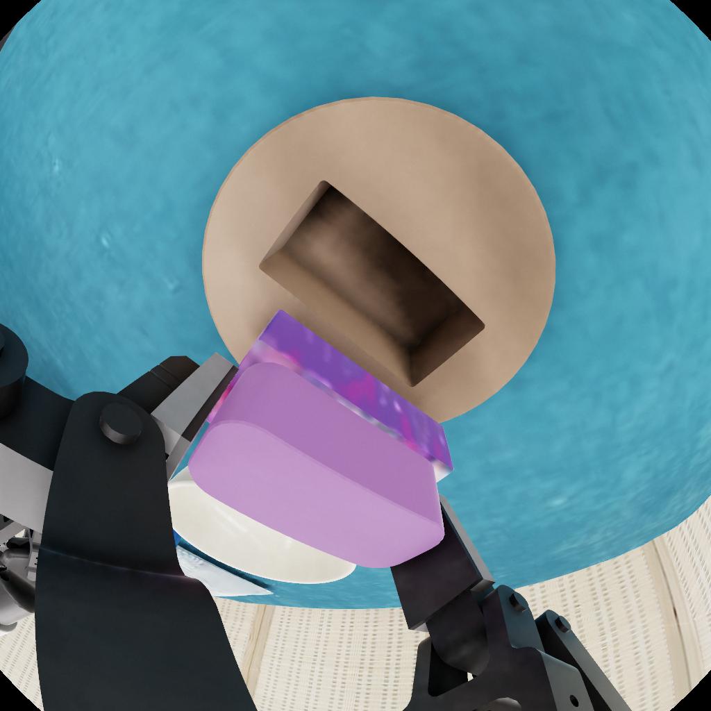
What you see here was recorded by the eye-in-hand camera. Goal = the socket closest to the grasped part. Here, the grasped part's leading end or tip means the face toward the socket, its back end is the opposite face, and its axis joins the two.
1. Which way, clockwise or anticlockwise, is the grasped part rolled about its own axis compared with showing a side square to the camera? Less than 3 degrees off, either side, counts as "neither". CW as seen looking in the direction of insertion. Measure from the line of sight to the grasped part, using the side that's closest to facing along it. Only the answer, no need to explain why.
clockwise
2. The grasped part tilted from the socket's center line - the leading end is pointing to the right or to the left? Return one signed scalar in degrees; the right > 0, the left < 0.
-3
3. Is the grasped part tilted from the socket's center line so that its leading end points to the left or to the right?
left
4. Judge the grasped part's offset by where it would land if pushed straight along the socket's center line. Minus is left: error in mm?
-3.6 mm
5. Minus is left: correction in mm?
3.6 mm
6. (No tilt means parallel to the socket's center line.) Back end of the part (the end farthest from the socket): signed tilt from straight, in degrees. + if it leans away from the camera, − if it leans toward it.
-5°
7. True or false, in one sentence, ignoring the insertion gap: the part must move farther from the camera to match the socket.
False, it must not move farther from the camera.
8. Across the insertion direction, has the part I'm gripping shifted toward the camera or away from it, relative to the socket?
It has shifted away from the camera.
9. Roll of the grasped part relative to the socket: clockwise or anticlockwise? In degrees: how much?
anticlockwise, 1 degree
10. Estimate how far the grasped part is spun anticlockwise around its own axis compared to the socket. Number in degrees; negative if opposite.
1
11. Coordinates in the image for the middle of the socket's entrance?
(374, 294)
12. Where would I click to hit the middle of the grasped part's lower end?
(337, 407)
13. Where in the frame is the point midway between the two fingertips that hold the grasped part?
(319, 465)
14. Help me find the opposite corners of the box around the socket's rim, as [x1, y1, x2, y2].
[257, 178, 486, 388]
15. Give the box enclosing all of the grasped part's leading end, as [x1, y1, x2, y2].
[228, 307, 444, 478]
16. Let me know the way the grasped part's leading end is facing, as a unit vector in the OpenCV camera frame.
[0.05, -0.47, 0.88]
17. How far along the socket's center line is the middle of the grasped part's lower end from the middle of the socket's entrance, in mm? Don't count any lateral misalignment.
13.8 mm
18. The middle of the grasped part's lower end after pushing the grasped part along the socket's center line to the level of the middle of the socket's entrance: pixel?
(343, 381)
